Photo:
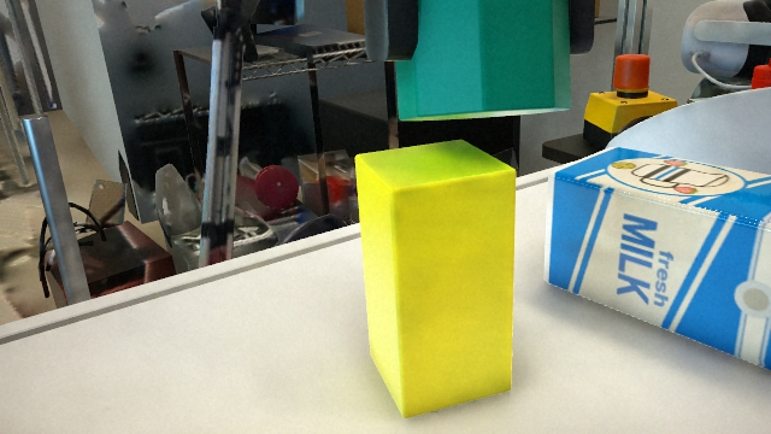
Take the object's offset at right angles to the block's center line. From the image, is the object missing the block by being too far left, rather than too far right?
No

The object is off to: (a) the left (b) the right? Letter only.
b

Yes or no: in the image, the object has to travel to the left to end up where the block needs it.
Yes

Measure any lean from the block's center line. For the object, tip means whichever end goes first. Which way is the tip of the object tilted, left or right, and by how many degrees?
Right, 2 degrees

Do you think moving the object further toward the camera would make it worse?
No

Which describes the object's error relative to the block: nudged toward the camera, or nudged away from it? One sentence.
It's nudged away from the camera.

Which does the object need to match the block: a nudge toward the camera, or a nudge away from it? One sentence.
It needs a nudge toward the camera.

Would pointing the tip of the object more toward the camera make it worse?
Yes

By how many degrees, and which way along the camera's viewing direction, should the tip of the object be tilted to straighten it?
15° away from the camera
